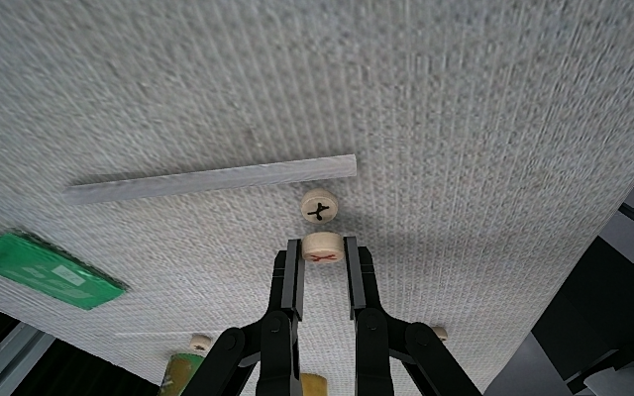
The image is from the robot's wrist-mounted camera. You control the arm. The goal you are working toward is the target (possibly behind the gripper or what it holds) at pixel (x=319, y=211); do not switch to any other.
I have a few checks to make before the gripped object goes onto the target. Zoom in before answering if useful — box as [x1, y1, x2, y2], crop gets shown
[270, 190, 370, 290]
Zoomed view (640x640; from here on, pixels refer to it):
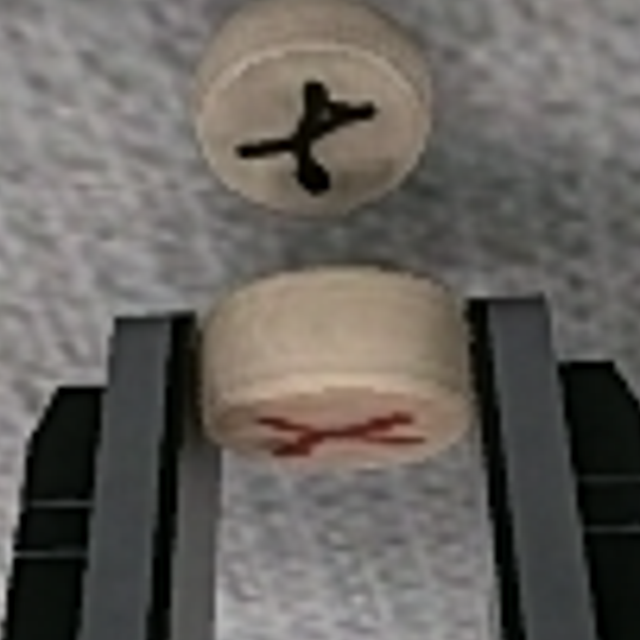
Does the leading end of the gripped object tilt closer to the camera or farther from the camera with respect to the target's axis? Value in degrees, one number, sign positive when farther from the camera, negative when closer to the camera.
-20
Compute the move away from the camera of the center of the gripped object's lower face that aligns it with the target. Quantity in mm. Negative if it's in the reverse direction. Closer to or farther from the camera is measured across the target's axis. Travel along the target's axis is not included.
-0.1
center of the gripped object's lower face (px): (334, 313)
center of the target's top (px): (311, 138)
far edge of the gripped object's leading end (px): (333, 360)
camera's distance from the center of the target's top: 15.8 cm
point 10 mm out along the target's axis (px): (311, 206)
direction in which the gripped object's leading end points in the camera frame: [-0.02, -0.85, 0.53]
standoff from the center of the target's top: 23.9 mm
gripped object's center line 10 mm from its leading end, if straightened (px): (335, 401)
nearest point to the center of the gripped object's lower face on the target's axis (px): (311, 313)
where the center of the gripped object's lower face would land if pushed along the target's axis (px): (332, 139)
